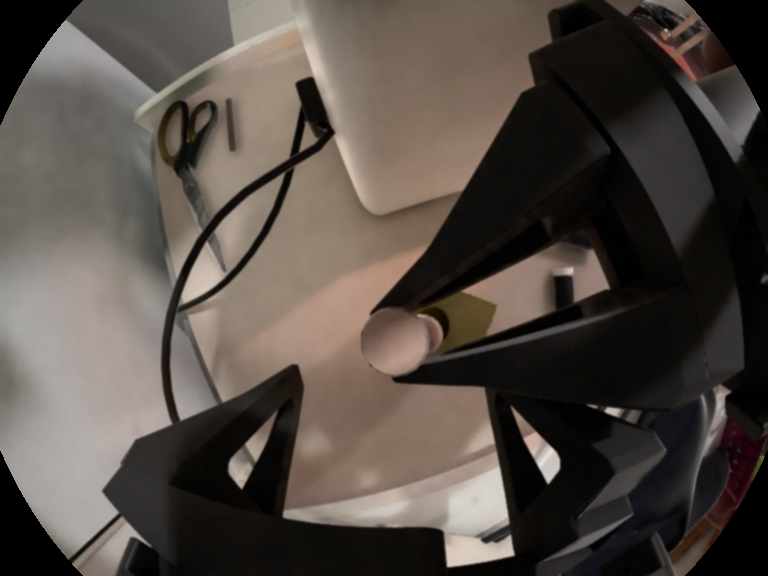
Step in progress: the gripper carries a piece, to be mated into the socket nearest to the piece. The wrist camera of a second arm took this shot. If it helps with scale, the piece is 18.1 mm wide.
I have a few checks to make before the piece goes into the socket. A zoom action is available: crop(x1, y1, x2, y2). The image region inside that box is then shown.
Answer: crop(360, 280, 480, 400)
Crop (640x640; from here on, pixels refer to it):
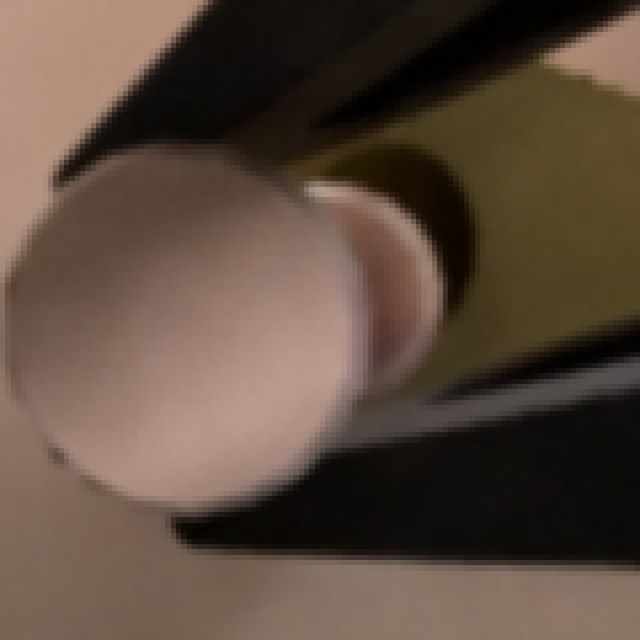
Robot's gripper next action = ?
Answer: Move the piece 1.1 mm right and 4.1 mm up in the image. Then slide it straight in.
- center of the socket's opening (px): (361, 244)
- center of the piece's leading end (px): (331, 296)
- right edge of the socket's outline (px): (477, 242)
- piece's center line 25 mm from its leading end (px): (277, 308)
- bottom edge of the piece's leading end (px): (330, 408)
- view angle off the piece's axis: 8 degrees
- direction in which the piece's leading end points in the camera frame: [0.27, 0.13, 0.95]
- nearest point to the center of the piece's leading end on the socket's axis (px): (344, 245)
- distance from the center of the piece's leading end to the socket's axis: 4.3 mm
